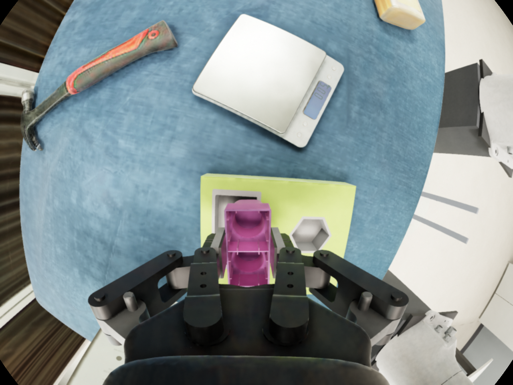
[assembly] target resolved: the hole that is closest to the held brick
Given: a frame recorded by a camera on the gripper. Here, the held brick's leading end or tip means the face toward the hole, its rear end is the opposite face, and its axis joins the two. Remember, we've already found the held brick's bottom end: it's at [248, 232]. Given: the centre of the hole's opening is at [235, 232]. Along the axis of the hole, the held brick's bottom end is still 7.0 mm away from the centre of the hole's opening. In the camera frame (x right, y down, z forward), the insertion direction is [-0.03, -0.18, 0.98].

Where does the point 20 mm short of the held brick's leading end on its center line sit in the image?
[248, 241]
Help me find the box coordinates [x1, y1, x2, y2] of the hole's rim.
[214, 194, 258, 266]
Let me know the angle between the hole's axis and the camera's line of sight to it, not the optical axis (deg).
22
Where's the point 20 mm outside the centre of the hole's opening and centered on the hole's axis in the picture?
[233, 241]
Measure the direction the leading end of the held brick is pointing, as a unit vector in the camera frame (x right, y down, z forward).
[-0.03, -0.17, 0.98]
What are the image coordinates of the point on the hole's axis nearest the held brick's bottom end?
[234, 235]
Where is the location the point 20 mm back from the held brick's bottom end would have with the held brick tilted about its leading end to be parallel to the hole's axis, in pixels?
[248, 241]
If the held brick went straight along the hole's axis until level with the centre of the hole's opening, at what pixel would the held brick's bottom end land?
[248, 229]
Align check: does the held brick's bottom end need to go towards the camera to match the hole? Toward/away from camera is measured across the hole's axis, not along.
No
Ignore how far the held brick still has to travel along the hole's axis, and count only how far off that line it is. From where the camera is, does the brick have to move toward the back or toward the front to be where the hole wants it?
back
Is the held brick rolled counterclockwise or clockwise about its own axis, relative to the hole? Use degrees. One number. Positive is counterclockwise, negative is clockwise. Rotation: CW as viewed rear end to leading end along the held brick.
4
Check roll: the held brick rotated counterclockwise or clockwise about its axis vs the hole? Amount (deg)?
4° counterclockwise
